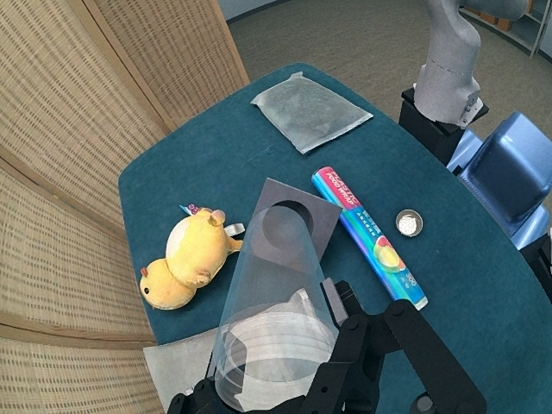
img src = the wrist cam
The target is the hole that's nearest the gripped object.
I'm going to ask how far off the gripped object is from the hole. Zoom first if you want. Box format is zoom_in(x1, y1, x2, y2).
zoom_in(110, 84, 440, 414)
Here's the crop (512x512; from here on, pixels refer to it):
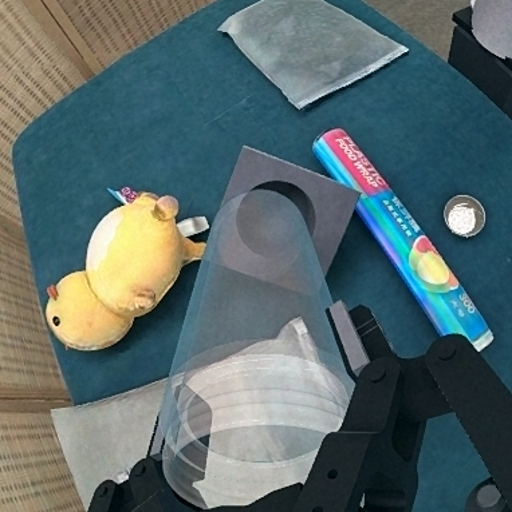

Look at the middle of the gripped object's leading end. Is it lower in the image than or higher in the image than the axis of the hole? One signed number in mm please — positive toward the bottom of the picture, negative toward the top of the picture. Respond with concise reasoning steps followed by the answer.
Leading end at (258, 233), hole at (276, 220)
Gap along the axis ≈ 64.5 mm
Pushed straight in, it lands at (257, 215)
Its miss has a component of 5.5 px toward the top of the picture
Scale that way ≈ 1.12 px/mm
Offset = 5.5 / 1.12 = 4.9 mm
Answer: -4.9

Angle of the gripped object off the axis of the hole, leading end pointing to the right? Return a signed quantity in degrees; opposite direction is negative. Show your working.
Leading end at (258, 233)
50 mm back along its center line: (259, 265)
If it were straight, that would be at (260, 255)
The difference has a component of 0.6 px to the left
At about 1.72 px/mm, that's 0.6 / 1.72 = 0.3 mm
Its rear end leans asin(0.3 / 50) = 0° that way
Answer: 0

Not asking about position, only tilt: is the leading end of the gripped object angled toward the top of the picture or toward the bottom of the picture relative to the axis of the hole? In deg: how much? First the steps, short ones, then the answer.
Leading end at (258, 233)
50 mm back along its center line: (259, 265)
If it were straight, that would be at (260, 255)
The difference has a component of 10.5 px toward the bottom of the picture
At about 1.61 px/mm, that's 10.5 / 1.61 = 6.5 mm
Its rear end leans asin(6.5 / 50) = 7° that way, so its leading end points toward the top of the picture
Answer: up, 7°

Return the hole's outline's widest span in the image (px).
80 px

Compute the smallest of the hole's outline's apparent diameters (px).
77 px

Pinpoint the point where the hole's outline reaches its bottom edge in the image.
(275, 258)

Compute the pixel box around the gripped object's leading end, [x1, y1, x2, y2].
[212, 188, 305, 274]

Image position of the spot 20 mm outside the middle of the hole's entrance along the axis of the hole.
(277, 225)

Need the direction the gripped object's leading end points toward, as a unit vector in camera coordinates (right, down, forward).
[-0.01, -0.27, 0.96]

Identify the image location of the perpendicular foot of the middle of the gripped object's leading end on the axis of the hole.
(281, 240)
